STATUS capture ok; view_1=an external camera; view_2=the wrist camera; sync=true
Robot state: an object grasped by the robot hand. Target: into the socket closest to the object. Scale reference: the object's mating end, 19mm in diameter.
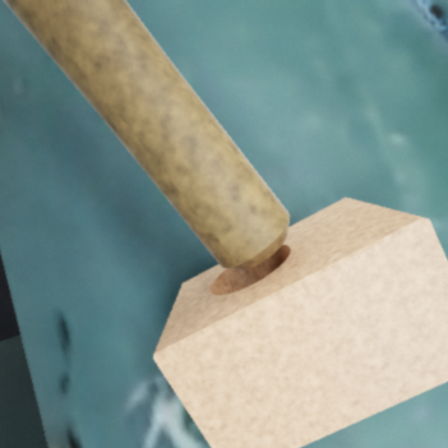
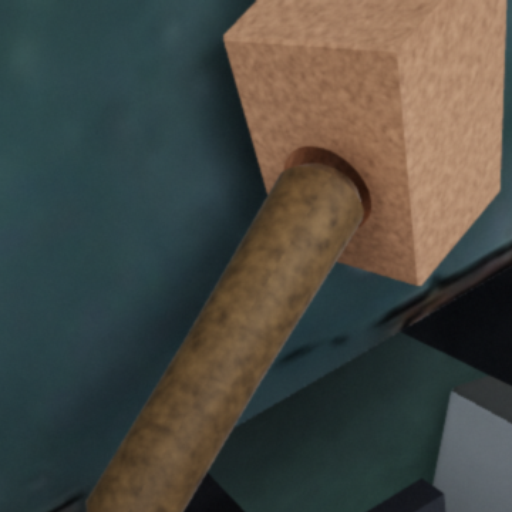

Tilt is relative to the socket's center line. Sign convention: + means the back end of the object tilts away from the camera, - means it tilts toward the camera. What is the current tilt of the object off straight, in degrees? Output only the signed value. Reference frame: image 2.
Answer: +4
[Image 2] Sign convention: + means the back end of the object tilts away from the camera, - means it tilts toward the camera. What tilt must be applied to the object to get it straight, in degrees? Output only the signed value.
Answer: -4
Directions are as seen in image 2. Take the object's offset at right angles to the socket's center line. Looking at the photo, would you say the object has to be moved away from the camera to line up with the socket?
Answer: Yes
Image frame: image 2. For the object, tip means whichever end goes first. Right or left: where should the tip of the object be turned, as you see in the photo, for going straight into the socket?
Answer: right
